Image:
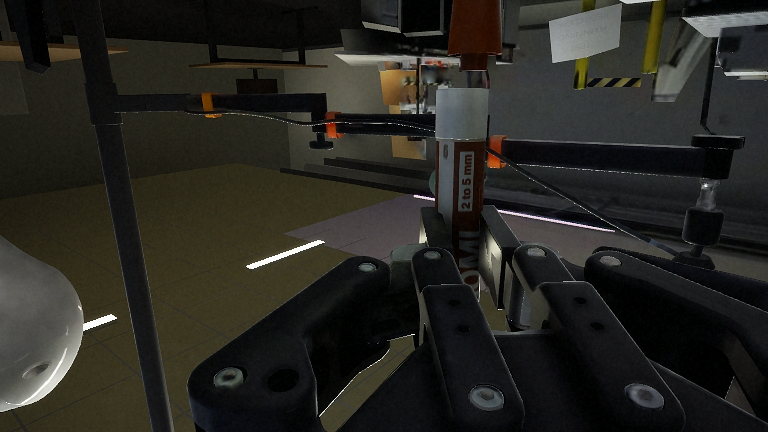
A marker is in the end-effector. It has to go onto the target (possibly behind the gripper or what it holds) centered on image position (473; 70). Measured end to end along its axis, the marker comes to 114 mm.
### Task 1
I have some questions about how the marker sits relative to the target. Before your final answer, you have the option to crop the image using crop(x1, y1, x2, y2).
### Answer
crop(380, 50, 510, 180)
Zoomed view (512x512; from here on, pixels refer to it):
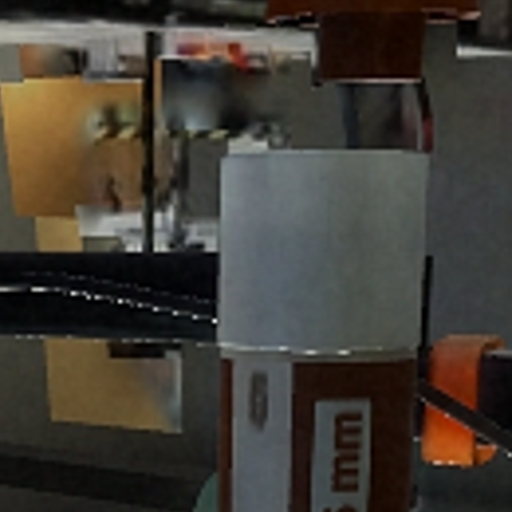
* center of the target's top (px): (369, 80)
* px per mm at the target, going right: 11.5
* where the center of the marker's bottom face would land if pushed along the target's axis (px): (326, 80)
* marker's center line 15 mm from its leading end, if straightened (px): (318, 327)
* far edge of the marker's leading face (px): (324, 158)

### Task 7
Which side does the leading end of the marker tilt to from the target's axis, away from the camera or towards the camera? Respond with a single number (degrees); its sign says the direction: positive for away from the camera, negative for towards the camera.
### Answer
3

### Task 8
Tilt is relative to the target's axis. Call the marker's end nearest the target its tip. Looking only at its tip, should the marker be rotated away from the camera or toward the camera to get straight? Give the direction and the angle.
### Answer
Toward the camera, 3°
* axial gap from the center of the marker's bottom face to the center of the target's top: 6 mm
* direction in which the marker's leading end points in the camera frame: [-0.01, -0.97, -0.23]
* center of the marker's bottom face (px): (323, 154)
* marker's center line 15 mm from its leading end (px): (318, 328)
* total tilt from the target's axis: 3 degrees
